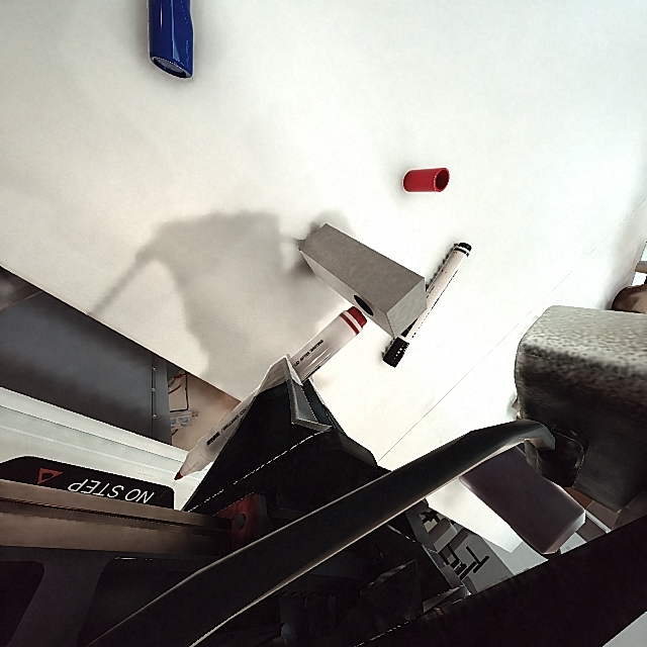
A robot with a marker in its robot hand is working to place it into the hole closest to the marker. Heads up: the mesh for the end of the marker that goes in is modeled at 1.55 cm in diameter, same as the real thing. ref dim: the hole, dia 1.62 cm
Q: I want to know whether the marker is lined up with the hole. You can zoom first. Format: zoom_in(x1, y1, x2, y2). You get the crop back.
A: zoom_in(310, 260, 430, 380)
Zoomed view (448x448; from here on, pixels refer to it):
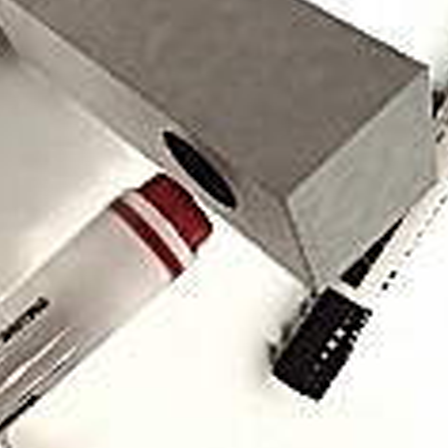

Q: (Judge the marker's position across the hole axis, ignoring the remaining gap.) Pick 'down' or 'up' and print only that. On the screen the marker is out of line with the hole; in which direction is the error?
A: down

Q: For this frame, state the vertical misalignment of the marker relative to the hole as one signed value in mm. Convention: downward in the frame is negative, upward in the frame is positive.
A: -2 mm

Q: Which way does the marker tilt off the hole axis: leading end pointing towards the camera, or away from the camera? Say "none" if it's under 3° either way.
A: none

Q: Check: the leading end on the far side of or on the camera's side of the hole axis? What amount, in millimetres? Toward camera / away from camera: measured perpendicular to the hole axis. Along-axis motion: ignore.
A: Hard to tell from this view: somewhere between 7 mm to the camera's side and 5 mm to the far side. I'd look again from closer, or from another side.

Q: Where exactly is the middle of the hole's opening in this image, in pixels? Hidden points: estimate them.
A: (199, 170)

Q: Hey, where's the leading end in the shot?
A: (188, 201)

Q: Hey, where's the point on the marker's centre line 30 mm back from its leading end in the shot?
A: (39, 334)

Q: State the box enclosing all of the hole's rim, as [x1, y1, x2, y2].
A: [162, 131, 237, 208]

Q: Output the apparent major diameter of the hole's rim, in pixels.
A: 105 px

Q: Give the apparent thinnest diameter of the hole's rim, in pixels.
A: 23 px

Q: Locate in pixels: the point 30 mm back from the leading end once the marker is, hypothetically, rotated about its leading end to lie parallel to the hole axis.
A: (42, 337)

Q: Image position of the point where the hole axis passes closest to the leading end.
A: (175, 192)

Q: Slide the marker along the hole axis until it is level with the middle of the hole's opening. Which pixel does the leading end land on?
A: (212, 179)
